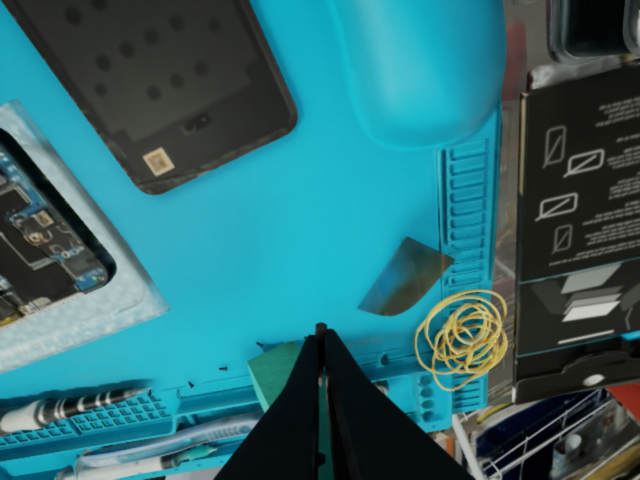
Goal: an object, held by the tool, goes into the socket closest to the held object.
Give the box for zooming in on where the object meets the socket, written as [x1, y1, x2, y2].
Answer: [220, 280, 420, 480]
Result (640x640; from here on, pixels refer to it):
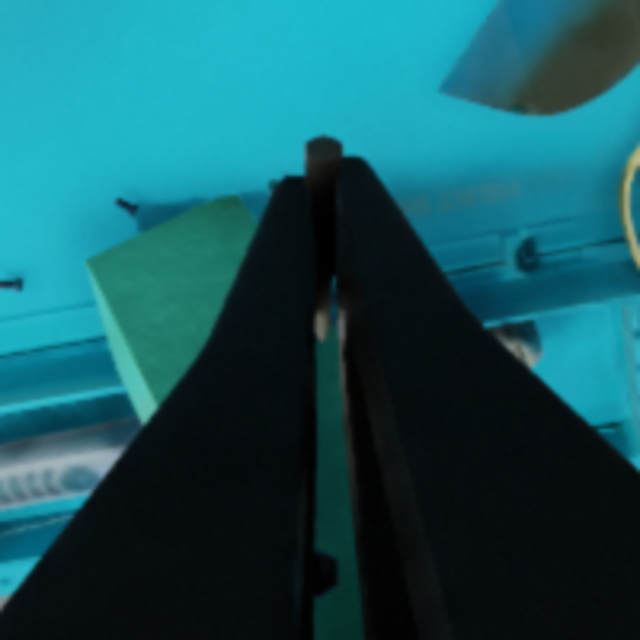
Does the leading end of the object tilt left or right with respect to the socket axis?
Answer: left
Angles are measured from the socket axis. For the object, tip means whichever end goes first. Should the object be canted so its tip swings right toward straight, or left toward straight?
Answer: Right
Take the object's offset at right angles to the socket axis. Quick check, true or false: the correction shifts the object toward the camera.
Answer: True
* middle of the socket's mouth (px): x=317, y=573
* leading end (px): x=322, y=338
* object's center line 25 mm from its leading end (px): x=323, y=166
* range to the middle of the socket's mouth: 15.4 cm
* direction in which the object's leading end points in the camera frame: [-0.01, 0.89, 0.45]
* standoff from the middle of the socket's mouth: 32.9 mm
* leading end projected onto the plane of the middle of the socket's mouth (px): x=352, y=520
